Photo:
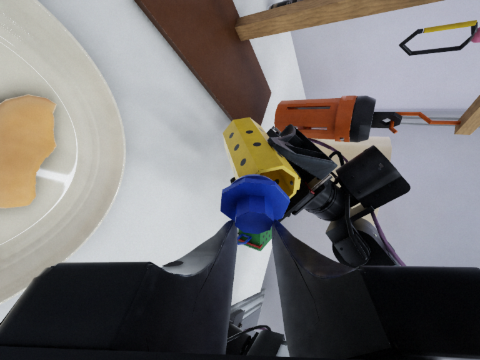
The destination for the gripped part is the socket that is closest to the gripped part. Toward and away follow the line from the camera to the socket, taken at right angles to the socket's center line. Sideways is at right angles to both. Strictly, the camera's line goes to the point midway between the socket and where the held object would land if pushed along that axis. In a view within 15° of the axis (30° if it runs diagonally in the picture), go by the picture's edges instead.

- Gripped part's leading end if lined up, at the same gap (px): (273, 195)
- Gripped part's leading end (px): (253, 190)
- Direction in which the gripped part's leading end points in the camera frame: [0.05, -0.69, 0.72]
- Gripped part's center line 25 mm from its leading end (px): (253, 218)
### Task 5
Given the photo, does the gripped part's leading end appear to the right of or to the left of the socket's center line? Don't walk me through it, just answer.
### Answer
Left
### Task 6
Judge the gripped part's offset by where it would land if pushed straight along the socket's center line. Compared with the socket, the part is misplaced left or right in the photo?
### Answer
Left
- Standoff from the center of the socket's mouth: 6.0 mm
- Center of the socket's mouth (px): (270, 190)
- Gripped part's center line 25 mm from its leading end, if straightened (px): (264, 215)
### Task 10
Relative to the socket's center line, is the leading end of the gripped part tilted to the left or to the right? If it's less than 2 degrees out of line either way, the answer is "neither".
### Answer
Right
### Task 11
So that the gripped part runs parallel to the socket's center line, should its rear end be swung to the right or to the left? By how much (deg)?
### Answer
Right, 16 degrees
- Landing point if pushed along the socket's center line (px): (251, 185)
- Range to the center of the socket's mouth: 16.6 cm
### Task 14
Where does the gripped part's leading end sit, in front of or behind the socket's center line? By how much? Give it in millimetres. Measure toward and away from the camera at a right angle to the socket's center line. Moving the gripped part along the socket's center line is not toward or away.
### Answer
In front, 13.9 mm
